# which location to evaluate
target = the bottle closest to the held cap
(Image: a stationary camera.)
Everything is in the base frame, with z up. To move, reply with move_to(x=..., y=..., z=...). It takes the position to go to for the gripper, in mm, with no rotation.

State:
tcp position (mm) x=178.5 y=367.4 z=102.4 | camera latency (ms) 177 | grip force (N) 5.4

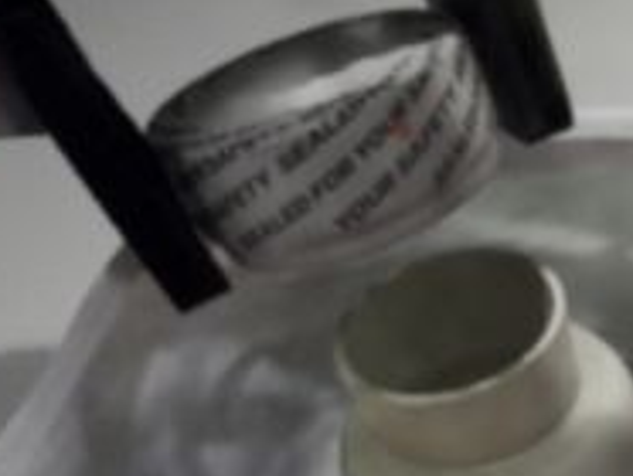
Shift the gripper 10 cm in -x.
move_to(x=78.5, y=367.4, z=102.4)
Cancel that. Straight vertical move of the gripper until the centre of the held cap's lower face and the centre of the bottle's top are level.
move_to(x=178.5, y=367.4, z=83.1)
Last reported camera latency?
177 ms
